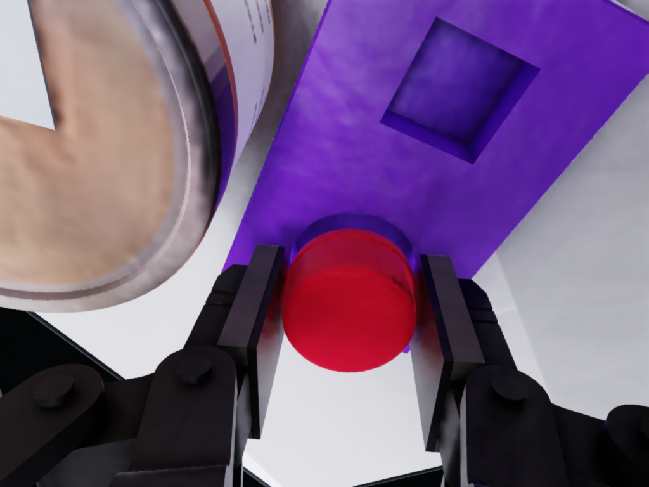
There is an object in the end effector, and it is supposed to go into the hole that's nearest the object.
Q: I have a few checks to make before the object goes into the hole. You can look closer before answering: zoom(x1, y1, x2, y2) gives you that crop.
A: zoom(190, 150, 480, 440)
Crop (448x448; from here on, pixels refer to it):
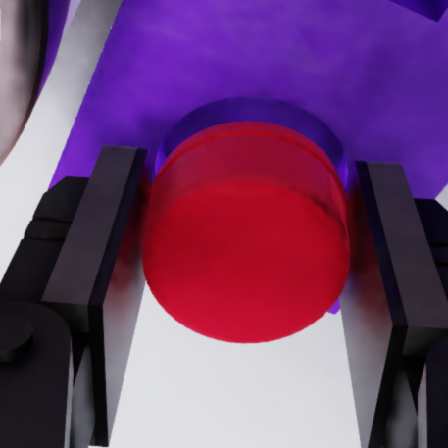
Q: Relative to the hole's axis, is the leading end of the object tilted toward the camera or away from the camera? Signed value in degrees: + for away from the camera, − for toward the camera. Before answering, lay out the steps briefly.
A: If it were straight, the object would be seen about 43° from end-on
It's seen about 34° from end-on
Its tail end leans 43 - 34 = 9° toward the camera, so its leading end points away from the camera
So: +9
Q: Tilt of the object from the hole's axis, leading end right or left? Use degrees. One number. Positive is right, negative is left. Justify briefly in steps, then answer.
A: Leading end at [247, 207]
10 mm back along its center line: [245, 247]
If it were straight, that would be at [243, 255]
The difference has a component of 1.2 px right
At about 6.99 px/mm, that's 1.2 / 6.99 = 0.2 mm
Its tail end leans asin(0.2 / 10) = 1° that way, so its leading end points left
So: -1
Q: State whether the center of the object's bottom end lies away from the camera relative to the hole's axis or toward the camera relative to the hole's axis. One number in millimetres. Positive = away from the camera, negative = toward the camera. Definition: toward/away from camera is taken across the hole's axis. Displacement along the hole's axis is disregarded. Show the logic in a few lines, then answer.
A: Leading end at [247, 207], hole at [250, 176]
Gap along the axis ≈ 11.7 mm
Pushed straight in, it lands at [250, 159]
Its miss has a component of 16.9 px toward the camera
Scale that way ≈ 4.57 px/mm
Offset = 16.9 / 4.57 = 3.7 mm
So: -3.7
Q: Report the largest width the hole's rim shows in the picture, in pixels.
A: 193 px
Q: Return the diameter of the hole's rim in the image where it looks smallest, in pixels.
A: 149 px
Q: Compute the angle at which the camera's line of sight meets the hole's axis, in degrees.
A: 41°
